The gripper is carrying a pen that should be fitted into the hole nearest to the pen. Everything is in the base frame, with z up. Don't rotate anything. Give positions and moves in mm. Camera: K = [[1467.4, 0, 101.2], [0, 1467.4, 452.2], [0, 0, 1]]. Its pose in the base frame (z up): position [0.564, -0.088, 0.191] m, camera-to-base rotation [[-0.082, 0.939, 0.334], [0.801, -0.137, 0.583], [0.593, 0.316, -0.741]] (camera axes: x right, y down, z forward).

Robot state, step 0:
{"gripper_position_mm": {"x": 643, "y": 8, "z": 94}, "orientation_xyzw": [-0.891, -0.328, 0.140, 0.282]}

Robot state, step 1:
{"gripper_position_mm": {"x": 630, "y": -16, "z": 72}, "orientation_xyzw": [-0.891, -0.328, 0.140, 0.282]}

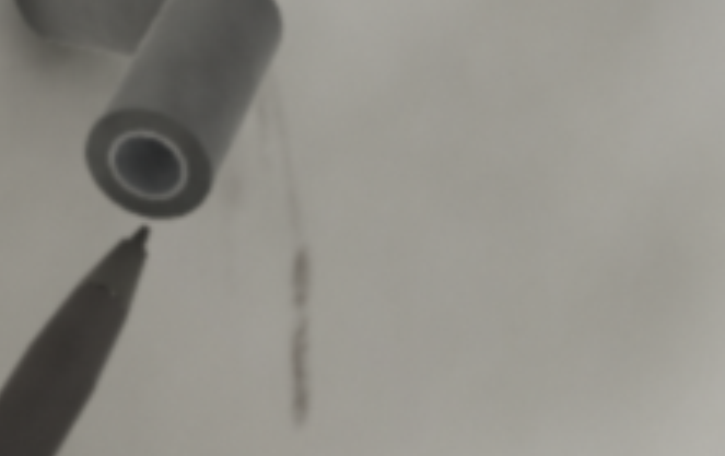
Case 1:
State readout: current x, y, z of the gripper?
{"x": 630, "y": -16, "z": 72}
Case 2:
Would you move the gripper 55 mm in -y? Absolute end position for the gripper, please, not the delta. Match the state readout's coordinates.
{"x": 630, "y": -71, "z": 72}
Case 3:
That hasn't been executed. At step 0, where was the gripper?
{"x": 643, "y": 8, "z": 94}
